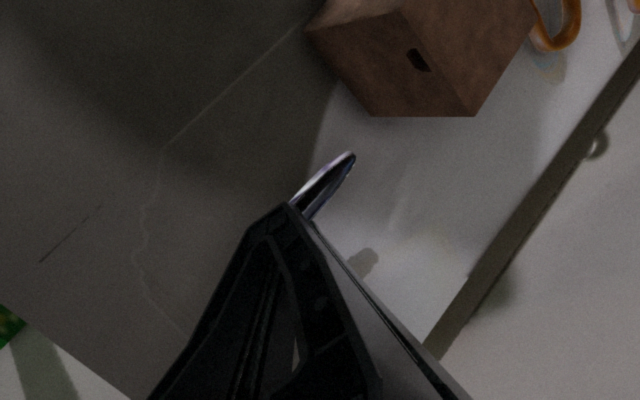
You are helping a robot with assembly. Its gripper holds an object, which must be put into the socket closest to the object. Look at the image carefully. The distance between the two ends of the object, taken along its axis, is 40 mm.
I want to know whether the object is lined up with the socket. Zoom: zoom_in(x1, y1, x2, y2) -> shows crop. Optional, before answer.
zoom_in(260, 10, 500, 250)
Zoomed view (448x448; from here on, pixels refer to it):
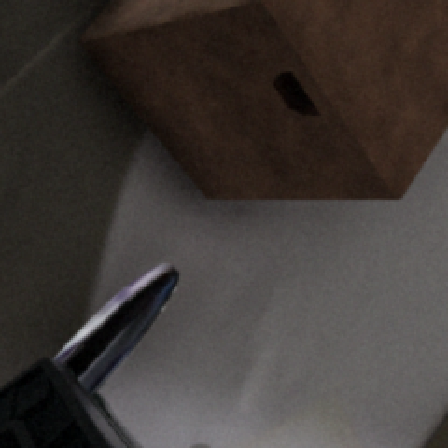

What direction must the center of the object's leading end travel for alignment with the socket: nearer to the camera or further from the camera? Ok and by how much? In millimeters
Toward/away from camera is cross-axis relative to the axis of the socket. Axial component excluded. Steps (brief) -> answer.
Leading end at (170, 266), socket at (293, 95)
Gap along the axis ≈ 33.6 mm
Pushed straight in, it lands at (296, 88)
Its miss has a component of 7.6 px nearer to the camera
Scale that way ≈ 3.9 px/mm
Offset = 7.6 / 3.9 = 1.9 mm
Answer: Further, 1.9 mm

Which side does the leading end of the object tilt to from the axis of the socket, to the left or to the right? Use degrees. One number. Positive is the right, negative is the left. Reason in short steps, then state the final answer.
Leading end at (170, 266)
10 mm back along its center line: (120, 320)
If it were straight, that would be at (129, 323)
The difference has a component of 8.8 px to the left
At about 7.46 px/mm, that's 8.8 / 7.46 = 1.2 mm
Its rear end leans asin(1.2 / 10) = 7° that way, so its leading end points to the right
Answer: 7

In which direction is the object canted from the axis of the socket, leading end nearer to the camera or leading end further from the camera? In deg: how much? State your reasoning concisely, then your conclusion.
If it were straight, the object would be seen about 69° from end-on
It's seen about 81° from end-on
Its rear end leans 81 - 69 = 12° further from the camera, so its leading end points nearer to the camera
Answer: Nearer, 12°

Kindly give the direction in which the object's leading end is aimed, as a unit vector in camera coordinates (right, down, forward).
[0.67, -0.74, 0.06]
